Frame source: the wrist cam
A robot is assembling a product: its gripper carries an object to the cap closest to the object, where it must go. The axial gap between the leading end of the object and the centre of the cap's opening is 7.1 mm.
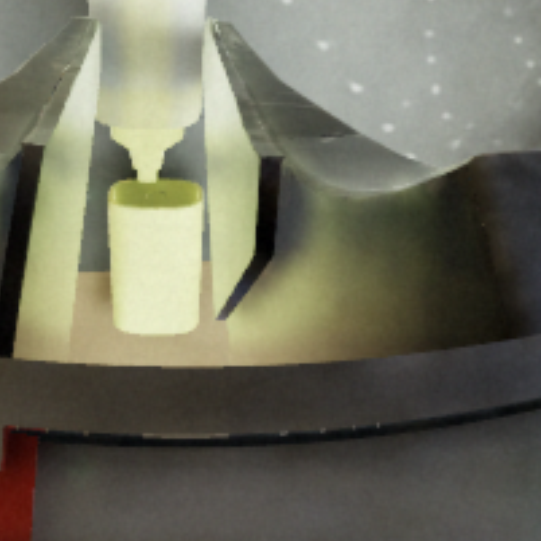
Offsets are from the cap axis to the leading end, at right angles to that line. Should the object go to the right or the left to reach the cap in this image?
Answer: The right
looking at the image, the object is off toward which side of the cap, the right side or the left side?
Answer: the left side
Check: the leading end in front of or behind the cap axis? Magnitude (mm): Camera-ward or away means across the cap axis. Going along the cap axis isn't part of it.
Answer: in front, 5.9 mm
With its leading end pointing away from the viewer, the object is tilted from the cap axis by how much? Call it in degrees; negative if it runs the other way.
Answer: 16
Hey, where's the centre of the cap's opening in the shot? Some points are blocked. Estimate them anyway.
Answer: (155, 193)
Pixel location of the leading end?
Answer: (147, 180)
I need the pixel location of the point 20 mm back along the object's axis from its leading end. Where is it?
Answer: (147, 117)
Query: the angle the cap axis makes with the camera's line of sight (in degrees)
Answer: 61 deg
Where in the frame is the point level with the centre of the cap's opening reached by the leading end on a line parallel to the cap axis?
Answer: (147, 205)
